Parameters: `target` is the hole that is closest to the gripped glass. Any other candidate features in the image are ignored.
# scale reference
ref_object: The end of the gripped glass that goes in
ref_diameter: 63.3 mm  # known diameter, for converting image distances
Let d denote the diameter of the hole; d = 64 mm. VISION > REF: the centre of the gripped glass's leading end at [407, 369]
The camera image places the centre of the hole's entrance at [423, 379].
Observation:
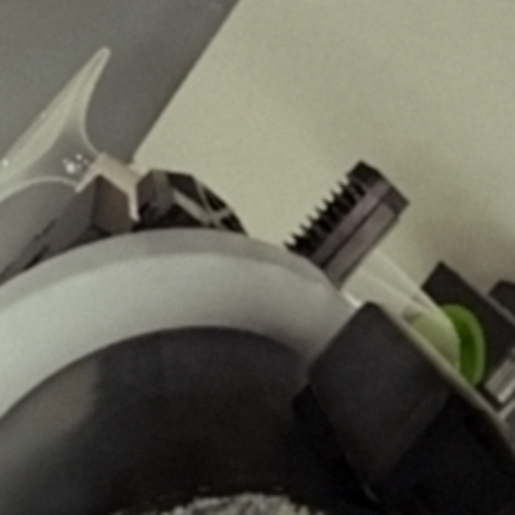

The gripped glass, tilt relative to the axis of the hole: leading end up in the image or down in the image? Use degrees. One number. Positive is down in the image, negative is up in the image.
-1
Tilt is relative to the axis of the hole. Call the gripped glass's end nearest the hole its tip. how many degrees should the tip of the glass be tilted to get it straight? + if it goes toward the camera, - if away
+10°
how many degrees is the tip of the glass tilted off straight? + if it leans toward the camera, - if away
-10°
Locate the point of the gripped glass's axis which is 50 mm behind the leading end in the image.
[327, 319]
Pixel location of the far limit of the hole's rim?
[392, 358]
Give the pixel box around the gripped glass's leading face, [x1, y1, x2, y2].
[361, 308, 460, 439]
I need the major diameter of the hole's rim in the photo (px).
151 px
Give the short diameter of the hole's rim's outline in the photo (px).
85 px
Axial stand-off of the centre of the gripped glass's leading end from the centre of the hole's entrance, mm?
9.1 mm
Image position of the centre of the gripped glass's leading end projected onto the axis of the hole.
[408, 369]
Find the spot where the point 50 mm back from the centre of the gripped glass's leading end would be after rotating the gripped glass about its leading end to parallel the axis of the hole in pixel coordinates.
[320, 312]
